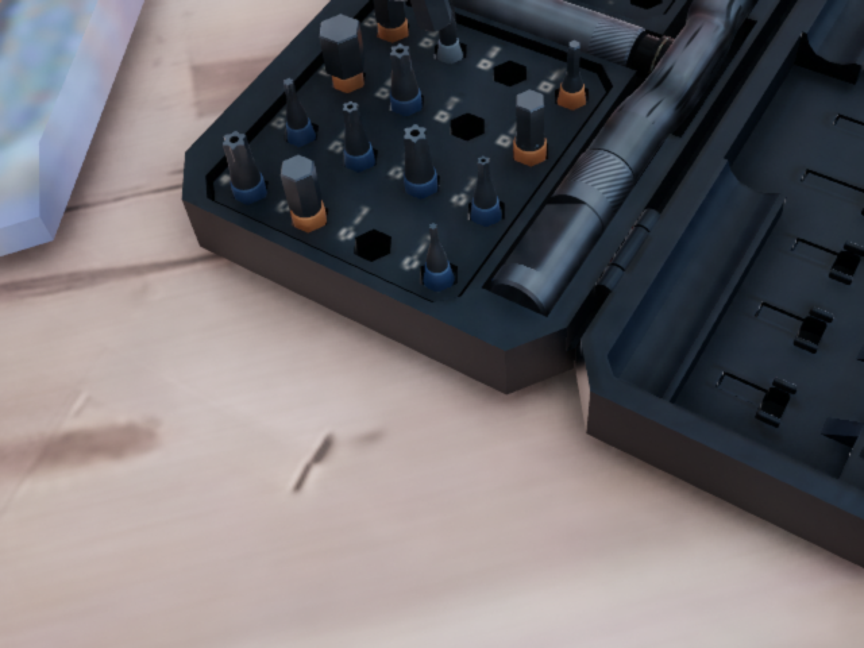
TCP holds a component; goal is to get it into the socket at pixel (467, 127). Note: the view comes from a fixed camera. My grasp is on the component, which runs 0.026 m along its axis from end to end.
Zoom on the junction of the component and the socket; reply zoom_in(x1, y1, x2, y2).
zoom_in(340, 0, 580, 240)
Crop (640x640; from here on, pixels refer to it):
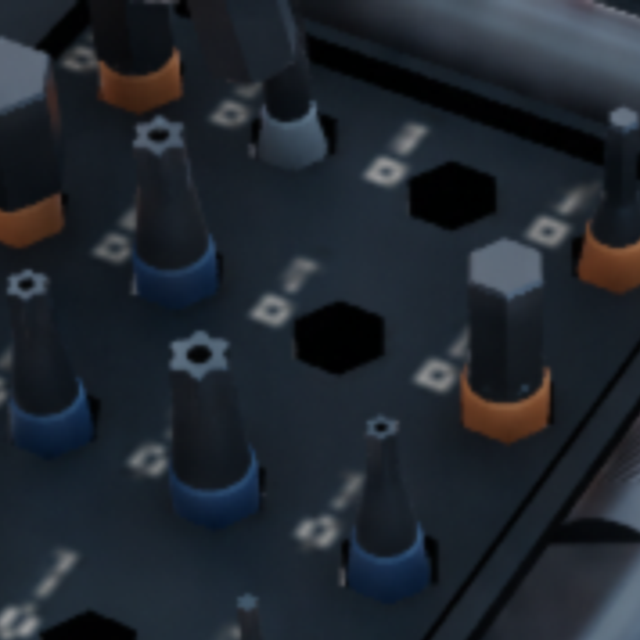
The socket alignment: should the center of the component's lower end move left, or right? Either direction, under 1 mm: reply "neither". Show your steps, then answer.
Leading end at (256, 60), socket at (338, 338)
Gap along the axis ≈ 22.0 mm
Pushed straight in, it lands at (275, 277)
Its miss has a component of 58.6 px left
Scale that way ≈ 12.68 px/mm
Offset = 58.6 / 12.68 = 4.6 mm
Final answer: right
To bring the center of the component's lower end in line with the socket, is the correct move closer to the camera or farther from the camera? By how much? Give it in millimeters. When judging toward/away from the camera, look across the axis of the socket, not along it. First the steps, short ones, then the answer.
Leading end at (256, 60), socket at (338, 338)
Gap along the axis ≈ 22.0 mm
Pushed straight in, it lands at (275, 277)
Its miss has a component of 66.2 px farther from the camera
Scale that way ≈ 9.08 px/mm
Offset = 66.2 / 9.08 = 7.3 mm
Final answer: 7.3 mm closer
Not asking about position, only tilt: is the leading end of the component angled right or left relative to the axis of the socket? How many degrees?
11 degrees right
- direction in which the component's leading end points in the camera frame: [0.26, 0.61, 0.75]
